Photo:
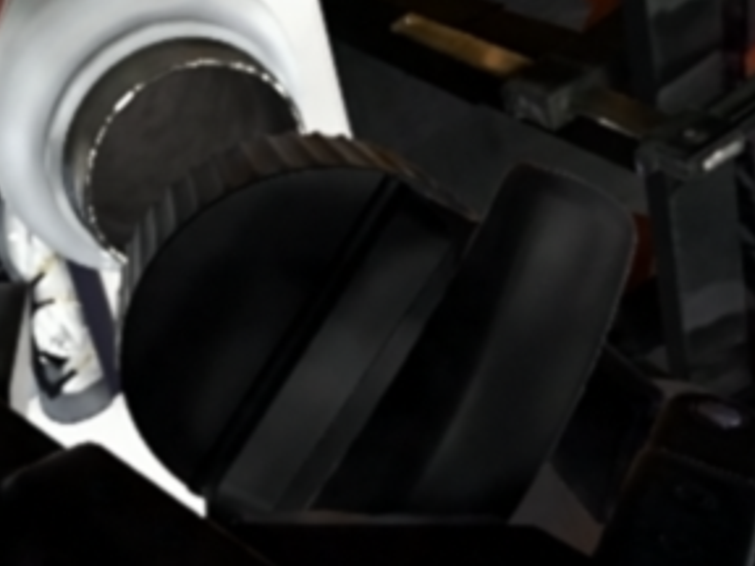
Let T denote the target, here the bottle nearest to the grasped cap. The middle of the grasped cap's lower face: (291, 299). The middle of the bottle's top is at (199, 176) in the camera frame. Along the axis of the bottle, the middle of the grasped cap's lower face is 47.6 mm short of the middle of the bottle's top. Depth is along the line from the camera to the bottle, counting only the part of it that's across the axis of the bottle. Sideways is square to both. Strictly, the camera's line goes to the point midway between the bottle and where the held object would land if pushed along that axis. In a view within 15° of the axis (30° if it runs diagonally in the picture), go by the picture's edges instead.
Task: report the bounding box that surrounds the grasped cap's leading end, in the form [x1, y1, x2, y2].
[117, 130, 469, 447]
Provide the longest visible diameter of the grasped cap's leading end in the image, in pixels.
356 px
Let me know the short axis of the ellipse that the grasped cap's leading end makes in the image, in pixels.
314 px
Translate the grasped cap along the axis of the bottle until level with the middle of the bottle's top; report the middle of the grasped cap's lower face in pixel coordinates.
(200, 198)
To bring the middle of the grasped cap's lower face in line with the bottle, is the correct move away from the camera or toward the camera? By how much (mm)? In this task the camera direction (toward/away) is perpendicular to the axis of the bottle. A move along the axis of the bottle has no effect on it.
toward, 5 mm
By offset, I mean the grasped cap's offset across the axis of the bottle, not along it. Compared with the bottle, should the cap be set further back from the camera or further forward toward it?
Further forward
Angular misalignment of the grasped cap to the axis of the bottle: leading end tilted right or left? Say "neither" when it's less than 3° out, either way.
right
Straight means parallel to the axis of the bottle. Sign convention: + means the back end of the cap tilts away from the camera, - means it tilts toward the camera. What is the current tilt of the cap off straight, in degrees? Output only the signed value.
-15
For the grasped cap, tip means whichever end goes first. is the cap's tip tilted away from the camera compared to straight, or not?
yes
